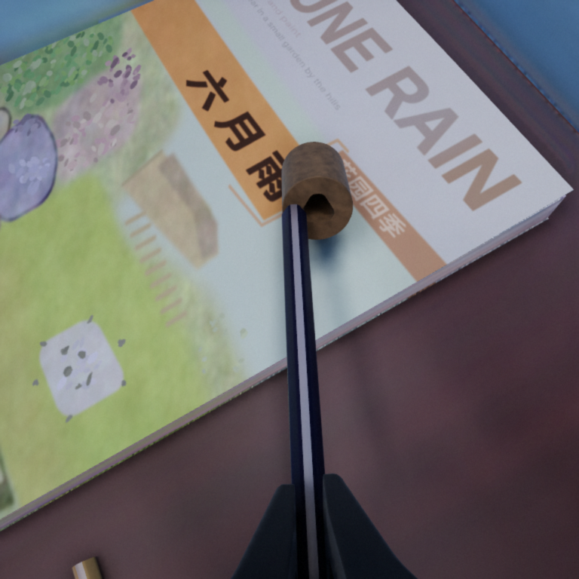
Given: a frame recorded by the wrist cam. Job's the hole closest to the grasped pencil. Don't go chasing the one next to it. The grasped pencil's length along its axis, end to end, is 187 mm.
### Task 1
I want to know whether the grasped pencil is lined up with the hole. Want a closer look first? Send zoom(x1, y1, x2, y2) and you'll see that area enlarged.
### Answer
zoom(210, 180, 330, 300)
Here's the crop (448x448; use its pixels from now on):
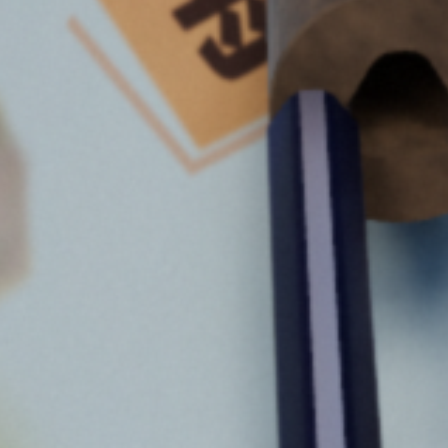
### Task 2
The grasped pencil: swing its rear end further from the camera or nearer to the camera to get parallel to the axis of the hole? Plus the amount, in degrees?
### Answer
19.0° nearer
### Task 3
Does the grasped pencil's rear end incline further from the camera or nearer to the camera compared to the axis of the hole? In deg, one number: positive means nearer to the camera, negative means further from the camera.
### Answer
-19.0
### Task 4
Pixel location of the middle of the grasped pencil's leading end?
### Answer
(312,123)
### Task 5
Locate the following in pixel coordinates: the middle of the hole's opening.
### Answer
(401,110)
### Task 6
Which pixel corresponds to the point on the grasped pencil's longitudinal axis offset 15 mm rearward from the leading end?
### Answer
(320,275)
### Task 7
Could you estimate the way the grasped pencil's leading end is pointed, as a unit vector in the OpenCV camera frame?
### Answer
[-0.04, -0.82, 0.57]
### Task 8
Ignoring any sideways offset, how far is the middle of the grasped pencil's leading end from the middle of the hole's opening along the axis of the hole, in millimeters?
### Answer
1 mm
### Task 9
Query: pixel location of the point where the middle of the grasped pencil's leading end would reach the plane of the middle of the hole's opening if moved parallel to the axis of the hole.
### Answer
(312,115)
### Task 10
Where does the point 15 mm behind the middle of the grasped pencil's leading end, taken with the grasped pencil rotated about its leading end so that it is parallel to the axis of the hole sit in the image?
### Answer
(317,223)
